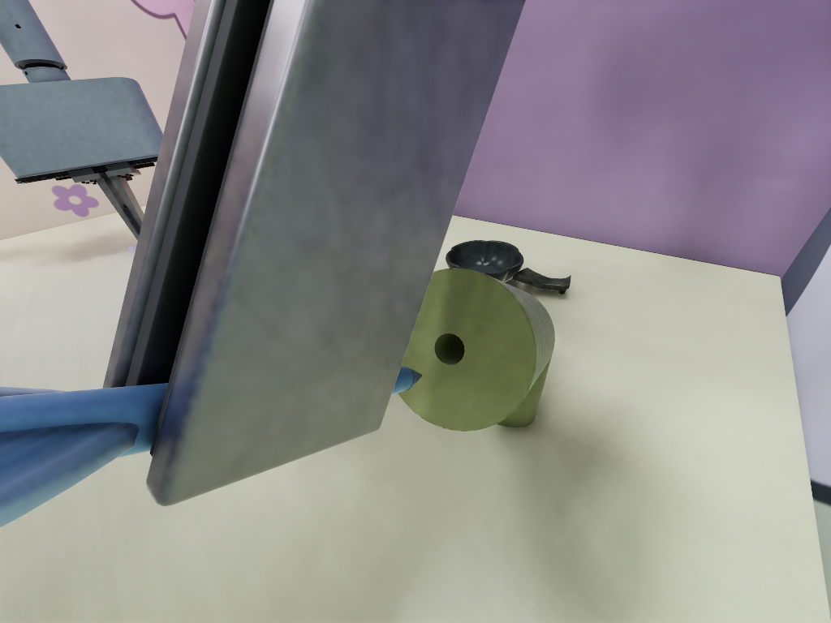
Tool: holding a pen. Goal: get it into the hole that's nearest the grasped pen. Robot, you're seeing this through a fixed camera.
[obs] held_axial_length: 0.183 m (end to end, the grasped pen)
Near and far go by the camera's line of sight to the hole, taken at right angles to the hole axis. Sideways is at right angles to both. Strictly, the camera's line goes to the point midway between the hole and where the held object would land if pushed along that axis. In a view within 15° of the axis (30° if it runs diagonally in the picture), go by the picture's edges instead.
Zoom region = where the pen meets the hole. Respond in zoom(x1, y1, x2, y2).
zoom(380, 320, 510, 450)
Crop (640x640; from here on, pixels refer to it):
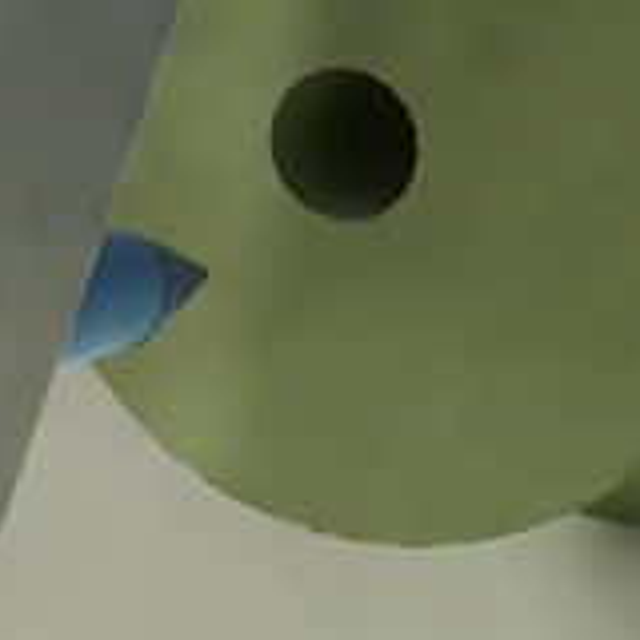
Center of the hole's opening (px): (341, 144)
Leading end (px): (205, 273)
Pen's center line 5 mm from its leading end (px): (160, 281)
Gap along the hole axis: 6.8 mm
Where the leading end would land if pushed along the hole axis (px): (259, 253)
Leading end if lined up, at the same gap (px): (292, 156)
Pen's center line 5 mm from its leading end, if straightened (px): (160, 290)
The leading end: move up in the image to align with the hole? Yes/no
Yes
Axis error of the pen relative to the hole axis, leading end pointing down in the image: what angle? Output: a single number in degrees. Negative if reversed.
+5
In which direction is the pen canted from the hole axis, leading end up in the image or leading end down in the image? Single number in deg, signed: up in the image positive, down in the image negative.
-5
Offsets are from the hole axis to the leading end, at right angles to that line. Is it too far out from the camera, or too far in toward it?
Too far out from the camera, 7.3 mm.
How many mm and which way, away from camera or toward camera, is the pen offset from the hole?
7.3 mm away from the camera.
